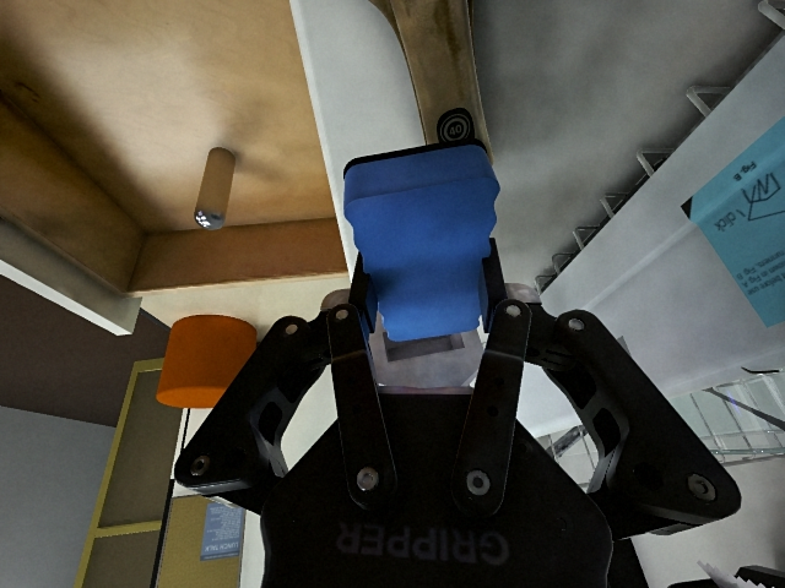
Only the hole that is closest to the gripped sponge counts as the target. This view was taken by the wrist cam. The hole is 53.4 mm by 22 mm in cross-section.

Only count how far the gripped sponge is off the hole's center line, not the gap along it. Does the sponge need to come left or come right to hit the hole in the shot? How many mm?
Left, 3.5 mm
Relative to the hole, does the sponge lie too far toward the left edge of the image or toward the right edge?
It lies too far toward the right edge.
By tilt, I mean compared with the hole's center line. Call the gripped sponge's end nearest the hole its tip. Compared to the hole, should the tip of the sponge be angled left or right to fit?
Left.
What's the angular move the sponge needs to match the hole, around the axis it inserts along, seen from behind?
5.1 degrees counterclockwise
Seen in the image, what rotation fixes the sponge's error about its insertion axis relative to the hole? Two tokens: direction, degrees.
anticlockwise 5.1
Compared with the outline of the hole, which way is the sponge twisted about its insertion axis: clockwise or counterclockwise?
It's twisted clockwise.
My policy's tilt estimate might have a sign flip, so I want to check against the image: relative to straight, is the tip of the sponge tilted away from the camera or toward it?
The tip is tilted toward the camera.
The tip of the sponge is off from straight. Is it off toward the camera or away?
toward
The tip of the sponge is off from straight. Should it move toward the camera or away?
away
